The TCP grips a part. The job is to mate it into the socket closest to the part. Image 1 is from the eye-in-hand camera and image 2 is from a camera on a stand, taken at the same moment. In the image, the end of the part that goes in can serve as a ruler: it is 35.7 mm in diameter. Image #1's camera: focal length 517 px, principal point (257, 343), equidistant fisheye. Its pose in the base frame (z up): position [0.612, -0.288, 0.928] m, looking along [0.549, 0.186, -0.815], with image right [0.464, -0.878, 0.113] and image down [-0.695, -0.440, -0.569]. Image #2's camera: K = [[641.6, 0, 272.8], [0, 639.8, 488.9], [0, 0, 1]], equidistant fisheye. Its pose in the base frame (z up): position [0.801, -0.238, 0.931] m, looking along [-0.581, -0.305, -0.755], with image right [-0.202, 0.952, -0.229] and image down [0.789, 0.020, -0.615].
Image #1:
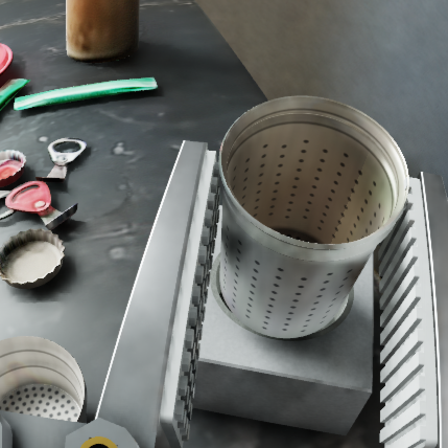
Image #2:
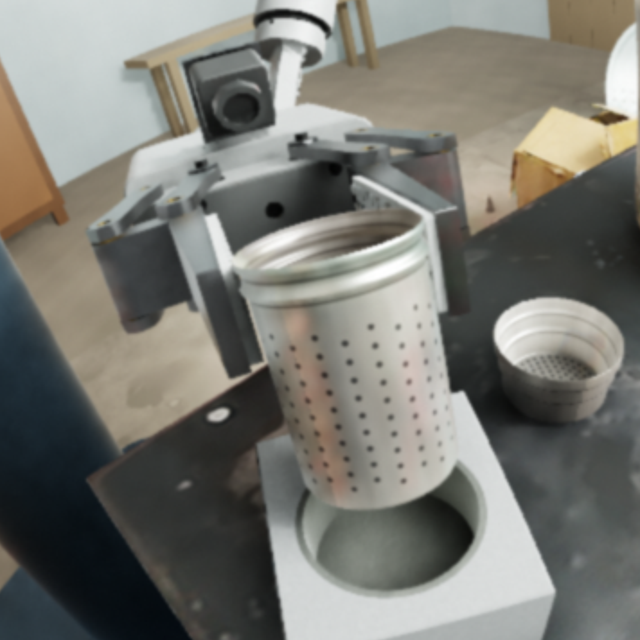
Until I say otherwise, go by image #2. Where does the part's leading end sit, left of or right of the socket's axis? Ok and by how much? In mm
Left, 0.4 mm
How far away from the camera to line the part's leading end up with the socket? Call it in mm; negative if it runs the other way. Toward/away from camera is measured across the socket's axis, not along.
-7.7
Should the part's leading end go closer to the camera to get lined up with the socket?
Yes
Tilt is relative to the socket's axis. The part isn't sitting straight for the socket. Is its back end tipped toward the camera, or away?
Away
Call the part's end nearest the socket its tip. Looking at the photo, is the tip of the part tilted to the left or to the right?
To the right.
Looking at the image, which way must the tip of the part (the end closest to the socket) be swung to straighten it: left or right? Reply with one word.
left
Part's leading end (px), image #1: (282, 281)
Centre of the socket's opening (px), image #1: (283, 281)
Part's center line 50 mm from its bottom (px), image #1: (314, 173)
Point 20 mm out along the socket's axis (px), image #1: (294, 233)
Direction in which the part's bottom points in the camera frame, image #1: [-0.08, 0.32, 0.94]
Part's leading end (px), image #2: (381, 464)
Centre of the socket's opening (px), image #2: (390, 512)
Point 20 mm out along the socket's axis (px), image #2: (381, 455)
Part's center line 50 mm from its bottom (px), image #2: (330, 253)
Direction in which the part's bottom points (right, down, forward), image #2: [0.27, 0.79, 0.54]
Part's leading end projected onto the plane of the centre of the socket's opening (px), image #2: (384, 487)
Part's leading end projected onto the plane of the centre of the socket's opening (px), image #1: (278, 299)
